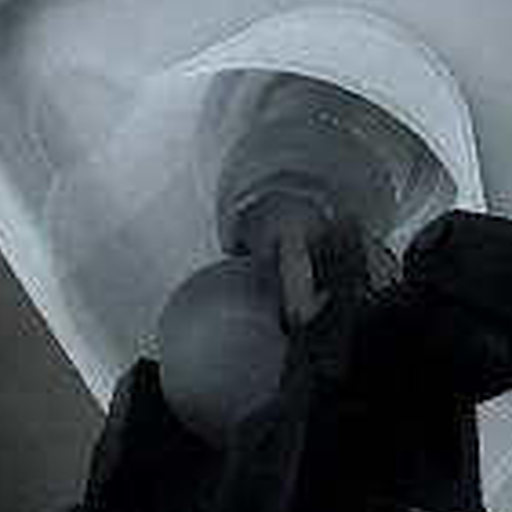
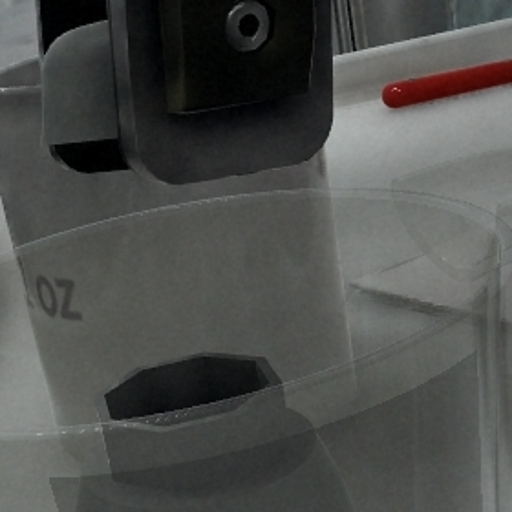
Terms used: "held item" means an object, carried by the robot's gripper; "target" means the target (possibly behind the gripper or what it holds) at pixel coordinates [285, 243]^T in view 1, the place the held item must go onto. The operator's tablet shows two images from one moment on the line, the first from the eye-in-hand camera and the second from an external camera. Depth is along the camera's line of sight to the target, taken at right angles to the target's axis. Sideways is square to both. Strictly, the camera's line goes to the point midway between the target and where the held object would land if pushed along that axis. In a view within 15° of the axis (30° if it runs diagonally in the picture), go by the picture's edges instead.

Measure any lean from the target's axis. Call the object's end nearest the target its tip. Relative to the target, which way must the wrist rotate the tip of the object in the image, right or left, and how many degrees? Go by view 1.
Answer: Right, 11 degrees
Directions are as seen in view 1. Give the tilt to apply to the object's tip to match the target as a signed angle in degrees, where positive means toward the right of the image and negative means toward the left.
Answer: +11°
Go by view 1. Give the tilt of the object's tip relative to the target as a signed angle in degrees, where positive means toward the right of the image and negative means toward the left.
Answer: -11°
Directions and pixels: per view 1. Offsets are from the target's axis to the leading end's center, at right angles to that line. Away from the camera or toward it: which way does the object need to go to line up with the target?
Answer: toward
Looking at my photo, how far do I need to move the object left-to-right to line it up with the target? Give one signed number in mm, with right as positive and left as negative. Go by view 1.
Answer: -2.2 mm
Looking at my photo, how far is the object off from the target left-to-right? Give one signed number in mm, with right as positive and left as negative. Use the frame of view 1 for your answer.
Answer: +2.2 mm
